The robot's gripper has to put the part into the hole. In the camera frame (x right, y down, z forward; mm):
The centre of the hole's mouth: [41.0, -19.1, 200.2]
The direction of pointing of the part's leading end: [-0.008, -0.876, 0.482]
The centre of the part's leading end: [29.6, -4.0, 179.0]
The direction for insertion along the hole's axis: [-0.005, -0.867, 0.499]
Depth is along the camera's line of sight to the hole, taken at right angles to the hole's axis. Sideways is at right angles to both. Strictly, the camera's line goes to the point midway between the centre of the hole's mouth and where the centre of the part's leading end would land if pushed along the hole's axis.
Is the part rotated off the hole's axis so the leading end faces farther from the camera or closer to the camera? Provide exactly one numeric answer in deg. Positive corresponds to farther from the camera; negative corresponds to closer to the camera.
-1.1
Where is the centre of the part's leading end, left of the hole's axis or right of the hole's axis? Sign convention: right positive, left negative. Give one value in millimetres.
-8.9
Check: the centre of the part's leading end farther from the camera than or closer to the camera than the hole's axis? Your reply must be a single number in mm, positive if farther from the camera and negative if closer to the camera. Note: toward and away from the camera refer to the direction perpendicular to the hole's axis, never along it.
-13.1
